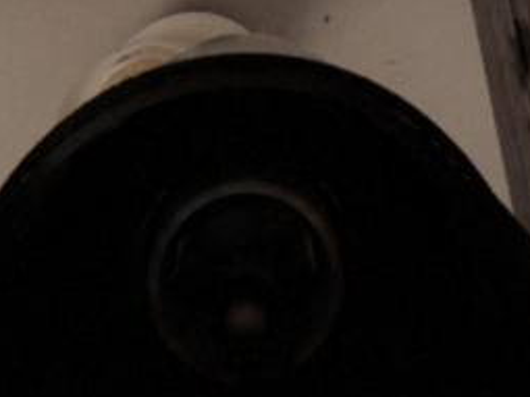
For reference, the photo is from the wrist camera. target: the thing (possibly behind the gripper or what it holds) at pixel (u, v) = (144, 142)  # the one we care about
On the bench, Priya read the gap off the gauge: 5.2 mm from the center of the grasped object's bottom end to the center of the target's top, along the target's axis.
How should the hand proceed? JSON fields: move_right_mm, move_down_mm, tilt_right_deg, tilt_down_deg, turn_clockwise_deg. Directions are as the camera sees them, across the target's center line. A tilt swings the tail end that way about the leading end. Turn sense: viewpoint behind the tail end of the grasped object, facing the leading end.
{"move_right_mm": -21.9, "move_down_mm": -0.1, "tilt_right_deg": -2, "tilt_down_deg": -11, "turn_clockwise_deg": 0}

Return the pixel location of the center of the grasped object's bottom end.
(245, 148)

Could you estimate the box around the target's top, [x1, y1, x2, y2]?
[50, 45, 237, 247]

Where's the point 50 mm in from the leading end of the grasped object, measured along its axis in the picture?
(246, 329)

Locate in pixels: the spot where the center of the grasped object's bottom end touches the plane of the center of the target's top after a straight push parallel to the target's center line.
(246, 143)
